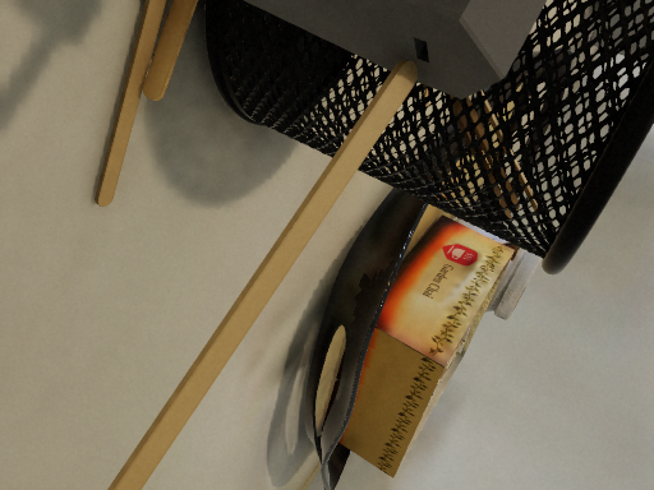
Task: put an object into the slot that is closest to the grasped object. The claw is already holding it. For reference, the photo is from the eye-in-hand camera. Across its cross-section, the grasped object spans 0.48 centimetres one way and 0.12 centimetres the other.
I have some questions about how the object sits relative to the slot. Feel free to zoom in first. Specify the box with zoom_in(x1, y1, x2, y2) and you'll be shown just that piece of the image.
zoom_in(280, 20, 510, 250)
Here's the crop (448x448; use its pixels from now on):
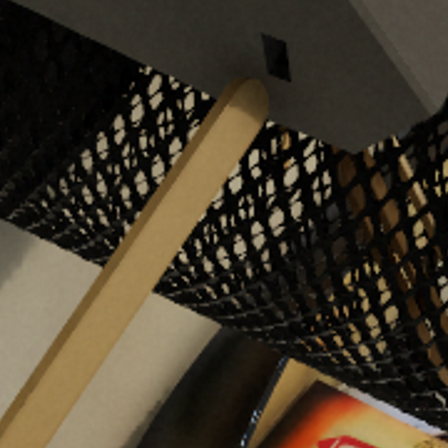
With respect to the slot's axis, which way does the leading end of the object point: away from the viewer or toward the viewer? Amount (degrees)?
Toward, 0.7°
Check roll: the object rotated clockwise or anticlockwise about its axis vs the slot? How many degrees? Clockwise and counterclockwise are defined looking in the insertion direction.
Anticlockwise, 21.5°
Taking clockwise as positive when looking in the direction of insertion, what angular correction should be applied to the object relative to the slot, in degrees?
21.5°
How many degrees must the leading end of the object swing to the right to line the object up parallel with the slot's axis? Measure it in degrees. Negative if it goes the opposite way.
-4.6
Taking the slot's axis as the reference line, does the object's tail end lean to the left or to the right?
Left
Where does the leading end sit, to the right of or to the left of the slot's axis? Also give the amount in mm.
Left, 0.1 mm
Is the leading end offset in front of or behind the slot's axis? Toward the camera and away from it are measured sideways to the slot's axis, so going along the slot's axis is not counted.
Behind
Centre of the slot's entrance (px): (276, 58)
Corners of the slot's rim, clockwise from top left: (260, 32), (285, 41), (291, 83), (267, 74)
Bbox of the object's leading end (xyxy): [241, 64, 276, 105]
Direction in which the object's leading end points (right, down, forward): [0.56, -0.83, 0.06]
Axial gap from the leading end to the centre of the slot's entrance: 0.1 mm
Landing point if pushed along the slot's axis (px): (260, 83)
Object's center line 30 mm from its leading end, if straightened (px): (71, 420)
